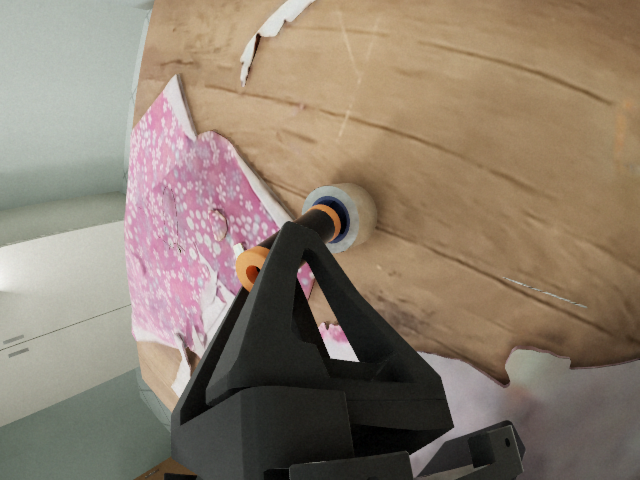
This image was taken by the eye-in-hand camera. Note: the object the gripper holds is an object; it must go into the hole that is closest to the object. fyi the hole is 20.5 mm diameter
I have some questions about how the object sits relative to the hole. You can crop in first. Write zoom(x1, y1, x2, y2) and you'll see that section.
zoom(180, 150, 380, 350)
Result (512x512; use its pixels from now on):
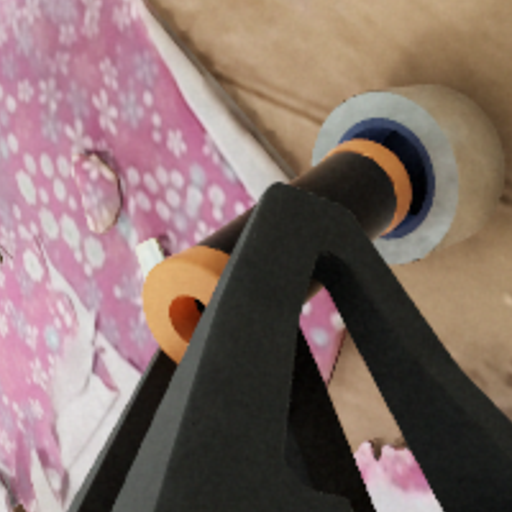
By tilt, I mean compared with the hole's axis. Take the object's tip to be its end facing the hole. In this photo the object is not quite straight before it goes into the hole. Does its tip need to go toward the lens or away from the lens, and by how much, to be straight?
Toward the lens, 4°
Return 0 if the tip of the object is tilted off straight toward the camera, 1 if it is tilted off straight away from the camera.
1
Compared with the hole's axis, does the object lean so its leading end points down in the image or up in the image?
Up
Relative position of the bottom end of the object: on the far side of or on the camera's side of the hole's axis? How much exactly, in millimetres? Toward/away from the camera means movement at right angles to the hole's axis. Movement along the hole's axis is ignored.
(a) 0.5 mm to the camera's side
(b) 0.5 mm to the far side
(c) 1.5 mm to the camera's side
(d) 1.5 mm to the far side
d
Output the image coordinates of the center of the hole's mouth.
(381, 179)
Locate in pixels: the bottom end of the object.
(366, 186)
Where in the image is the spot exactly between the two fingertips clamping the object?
(273, 237)
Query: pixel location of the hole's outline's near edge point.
(424, 166)
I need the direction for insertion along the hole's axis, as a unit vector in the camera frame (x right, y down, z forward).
[0.56, -0.20, 0.81]
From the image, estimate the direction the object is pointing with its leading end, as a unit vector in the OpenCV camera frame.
[0.43, -0.37, 0.82]
